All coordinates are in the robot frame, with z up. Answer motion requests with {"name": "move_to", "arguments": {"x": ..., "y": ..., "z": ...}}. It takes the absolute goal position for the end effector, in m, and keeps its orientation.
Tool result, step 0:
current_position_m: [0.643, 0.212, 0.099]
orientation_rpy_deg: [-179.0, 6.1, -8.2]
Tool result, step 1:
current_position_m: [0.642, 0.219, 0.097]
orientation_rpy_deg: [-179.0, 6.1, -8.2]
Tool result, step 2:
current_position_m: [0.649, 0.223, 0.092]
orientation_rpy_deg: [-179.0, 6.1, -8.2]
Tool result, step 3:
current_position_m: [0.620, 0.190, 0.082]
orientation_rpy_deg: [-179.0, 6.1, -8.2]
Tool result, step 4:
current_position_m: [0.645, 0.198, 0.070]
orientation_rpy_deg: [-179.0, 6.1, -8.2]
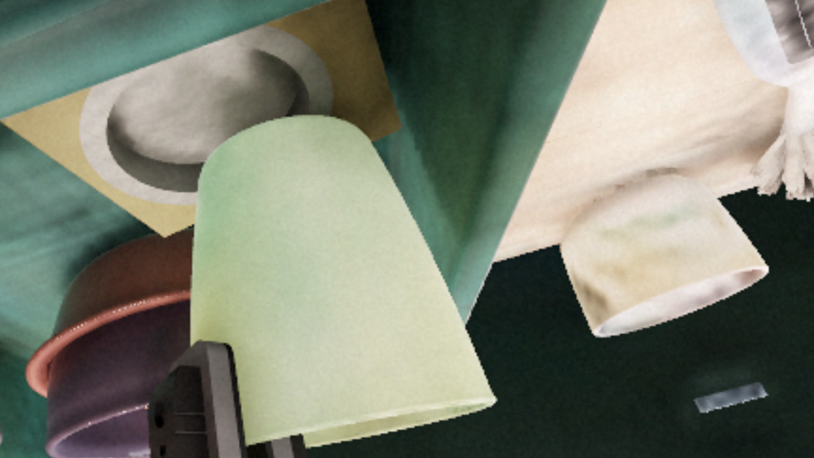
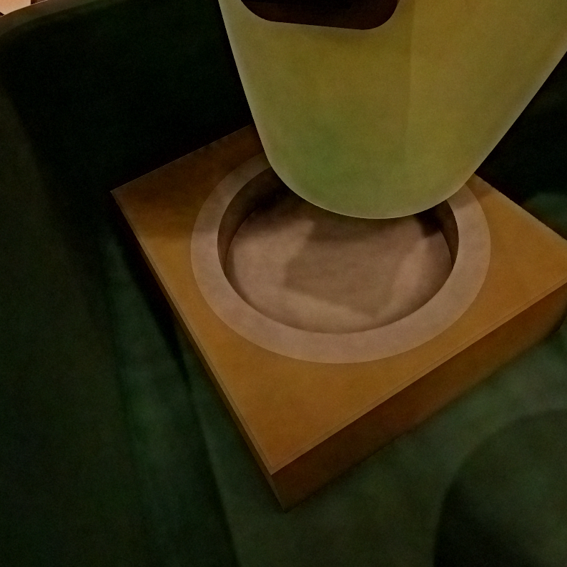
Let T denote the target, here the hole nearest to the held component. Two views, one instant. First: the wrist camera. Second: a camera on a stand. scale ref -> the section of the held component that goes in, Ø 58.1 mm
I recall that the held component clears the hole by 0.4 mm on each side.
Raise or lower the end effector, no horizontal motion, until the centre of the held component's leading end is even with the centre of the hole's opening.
{"name": "move_to", "arguments": {"x": 0.645, "y": 0.198, "z": 0.062}}
